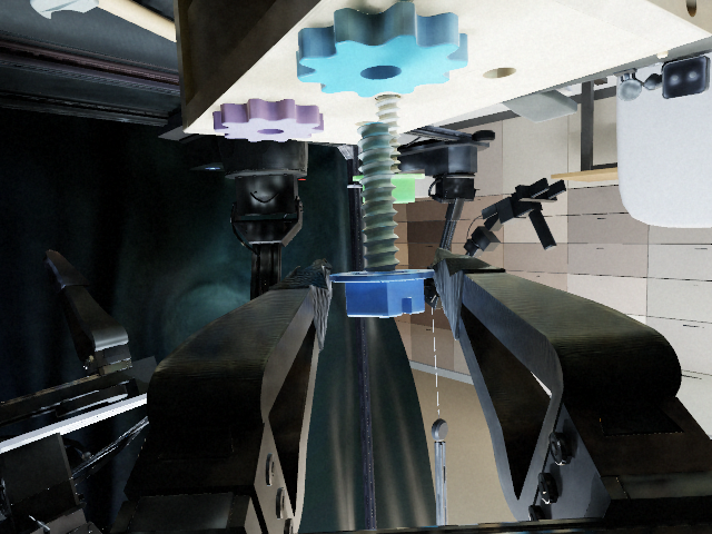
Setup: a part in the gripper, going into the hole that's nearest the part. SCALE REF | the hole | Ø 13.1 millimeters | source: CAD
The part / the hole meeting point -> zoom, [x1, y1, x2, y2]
[190, 30, 490, 330]
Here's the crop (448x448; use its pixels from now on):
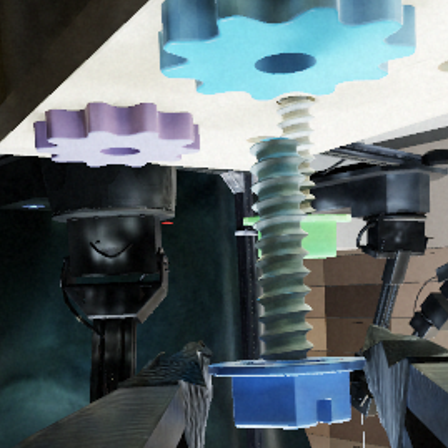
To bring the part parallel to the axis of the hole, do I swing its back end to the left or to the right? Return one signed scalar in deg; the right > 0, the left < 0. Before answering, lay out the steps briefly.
Leading end at (274, 143)
50 mm back along its center line: (285, 375)
If it were straight, that would be at (283, 374)
The difference has a component of 1.7 px to the right
At about 4.58 px/mm, that's 1.7 / 4.58 = 0.4 mm
Its back end leans asin(0.4 / 50) = 0° that way
Answer: 0
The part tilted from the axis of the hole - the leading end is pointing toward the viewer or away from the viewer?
away
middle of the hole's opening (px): (285, 64)
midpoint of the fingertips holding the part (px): (284, 345)
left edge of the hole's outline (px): (254, 66)
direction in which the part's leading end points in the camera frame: [-0.05, -1.00, -0.03]
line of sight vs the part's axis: 74°
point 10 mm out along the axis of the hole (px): (287, 112)
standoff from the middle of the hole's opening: 16.7 mm
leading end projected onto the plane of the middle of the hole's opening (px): (270, 61)
